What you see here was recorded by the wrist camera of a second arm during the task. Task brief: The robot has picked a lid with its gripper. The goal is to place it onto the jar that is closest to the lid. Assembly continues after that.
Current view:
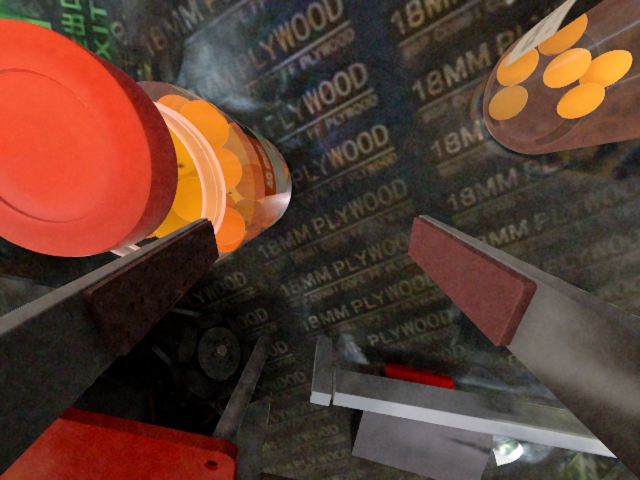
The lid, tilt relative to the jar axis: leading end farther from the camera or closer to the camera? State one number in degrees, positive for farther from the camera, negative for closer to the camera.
4
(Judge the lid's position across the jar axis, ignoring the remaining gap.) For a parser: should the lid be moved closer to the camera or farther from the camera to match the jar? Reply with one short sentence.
It should be moved closer to the camera.
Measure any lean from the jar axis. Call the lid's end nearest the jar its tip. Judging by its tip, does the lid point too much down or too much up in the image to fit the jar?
down
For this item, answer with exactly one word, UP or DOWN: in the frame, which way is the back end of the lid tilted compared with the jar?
UP
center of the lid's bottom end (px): [81, 158]
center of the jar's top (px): [128, 187]
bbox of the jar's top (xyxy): [49, 94, 207, 262]
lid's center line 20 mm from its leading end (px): [40, 152]
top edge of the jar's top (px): [107, 93]
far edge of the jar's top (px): [53, 184]
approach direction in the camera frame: [0.07, -0.27, 0.96]
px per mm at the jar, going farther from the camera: 1.2
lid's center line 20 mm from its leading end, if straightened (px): [38, 154]
